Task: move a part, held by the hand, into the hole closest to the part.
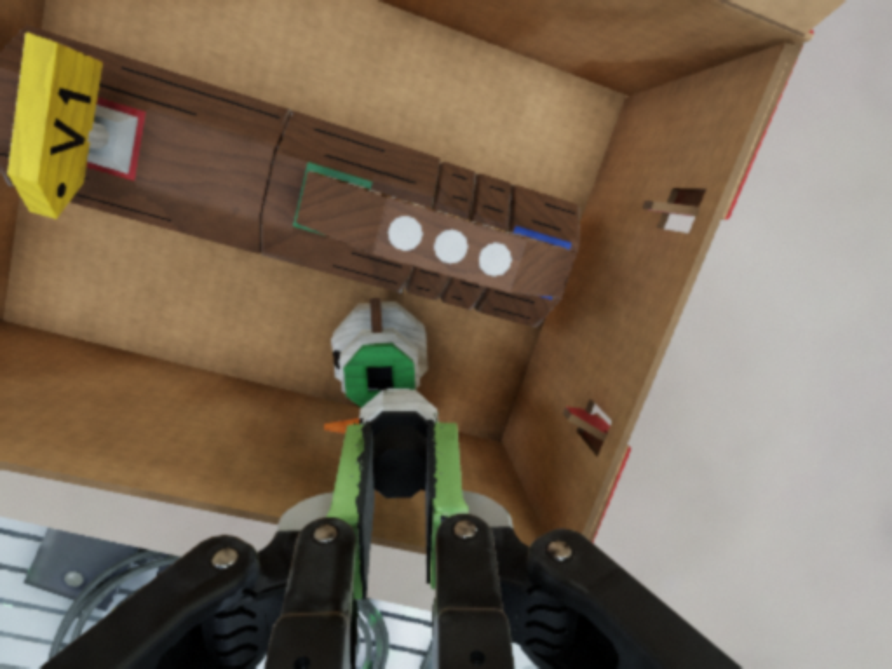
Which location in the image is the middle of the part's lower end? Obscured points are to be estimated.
[398, 394]
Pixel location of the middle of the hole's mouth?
[379, 380]
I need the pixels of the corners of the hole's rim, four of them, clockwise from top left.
[364, 367], [393, 365], [395, 392], [366, 394]
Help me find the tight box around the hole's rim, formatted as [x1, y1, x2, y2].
[364, 365, 395, 394]
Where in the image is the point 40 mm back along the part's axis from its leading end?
[399, 467]
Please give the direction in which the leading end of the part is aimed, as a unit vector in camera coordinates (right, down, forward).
[-0.08, -0.42, 0.91]
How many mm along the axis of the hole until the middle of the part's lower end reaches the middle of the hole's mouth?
6.5 mm
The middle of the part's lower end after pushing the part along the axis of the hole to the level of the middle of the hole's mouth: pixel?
[397, 388]
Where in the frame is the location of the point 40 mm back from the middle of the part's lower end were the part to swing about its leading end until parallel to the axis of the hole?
[401, 447]
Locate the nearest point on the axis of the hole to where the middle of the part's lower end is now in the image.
[379, 386]
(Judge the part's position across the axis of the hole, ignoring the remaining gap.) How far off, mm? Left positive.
-6.2 mm
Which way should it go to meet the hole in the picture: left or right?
Left
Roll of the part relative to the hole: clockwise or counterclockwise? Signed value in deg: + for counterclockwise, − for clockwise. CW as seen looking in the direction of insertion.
-5
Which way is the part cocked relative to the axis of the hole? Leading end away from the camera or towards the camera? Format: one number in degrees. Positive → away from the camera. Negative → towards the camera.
-9
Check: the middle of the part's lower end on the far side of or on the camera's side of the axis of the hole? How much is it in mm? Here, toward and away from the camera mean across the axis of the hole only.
far side, 3.3 mm
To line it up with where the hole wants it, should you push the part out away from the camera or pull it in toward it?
Pull in
